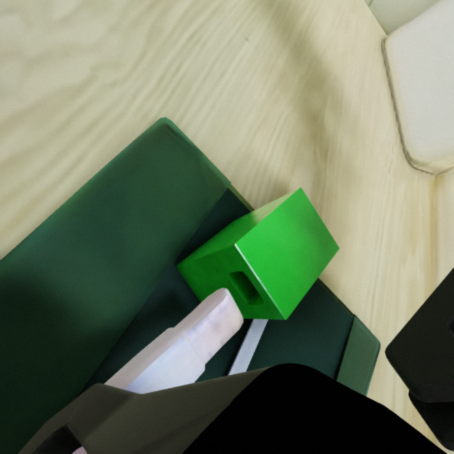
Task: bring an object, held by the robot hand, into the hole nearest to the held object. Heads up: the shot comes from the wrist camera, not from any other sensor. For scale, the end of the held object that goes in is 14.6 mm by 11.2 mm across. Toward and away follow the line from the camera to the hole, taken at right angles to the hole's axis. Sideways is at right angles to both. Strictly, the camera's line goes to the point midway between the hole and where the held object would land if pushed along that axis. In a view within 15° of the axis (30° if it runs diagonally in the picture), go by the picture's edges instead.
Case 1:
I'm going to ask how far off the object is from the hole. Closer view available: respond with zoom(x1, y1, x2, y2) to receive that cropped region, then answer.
zoom(110, 210, 330, 430)
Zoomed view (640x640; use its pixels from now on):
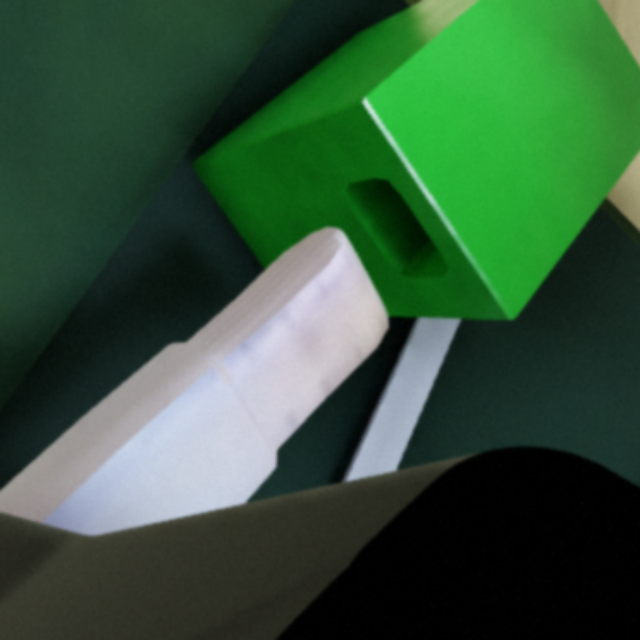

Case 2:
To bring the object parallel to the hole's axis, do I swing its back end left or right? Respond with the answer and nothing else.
Right

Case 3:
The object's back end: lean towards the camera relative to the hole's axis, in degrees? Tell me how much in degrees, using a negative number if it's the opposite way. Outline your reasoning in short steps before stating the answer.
Leading end at [357, 271]
30 mm back along its center line: [153, 469]
If it were straight, that would be at [160, 477]
The difference has a component of 0.9 px farther from the camera
At about 1.54 px/mm, that's 0.9 / 1.54 = 0.6 mm
Its back end leans asin(0.6 / 30) = 1° that way, so its leading end points closer to the camera
Answer: -1

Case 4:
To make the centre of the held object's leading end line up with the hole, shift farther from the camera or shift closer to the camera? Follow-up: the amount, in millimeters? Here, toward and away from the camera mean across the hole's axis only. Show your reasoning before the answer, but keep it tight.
Leading end at [357, 271], hole at [393, 229]
Gap along the axis ≈ 8.7 mm
Pushed straight in, it lands at [401, 225]
Its miss has a component of 8.6 px closer to the camera
Scale that way ≈ 3.93 px/mm
Offset = 8.6 / 3.93 = 2.2 mm
Answer: 2.2 mm farther

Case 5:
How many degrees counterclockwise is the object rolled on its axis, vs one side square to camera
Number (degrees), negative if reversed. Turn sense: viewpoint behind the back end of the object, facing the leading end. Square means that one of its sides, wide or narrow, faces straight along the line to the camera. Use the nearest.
-30

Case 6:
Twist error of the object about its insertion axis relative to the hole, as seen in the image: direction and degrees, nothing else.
clockwise 10°

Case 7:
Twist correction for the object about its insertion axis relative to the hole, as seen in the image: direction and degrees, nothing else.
counterclockwise 10°
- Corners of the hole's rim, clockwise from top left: [336, 186], [387, 175], [456, 276], [399, 278]
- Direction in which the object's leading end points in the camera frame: [0.68, -0.49, 0.55]
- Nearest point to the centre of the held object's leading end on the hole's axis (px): [349, 275]
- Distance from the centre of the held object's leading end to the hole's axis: 2.2 mm
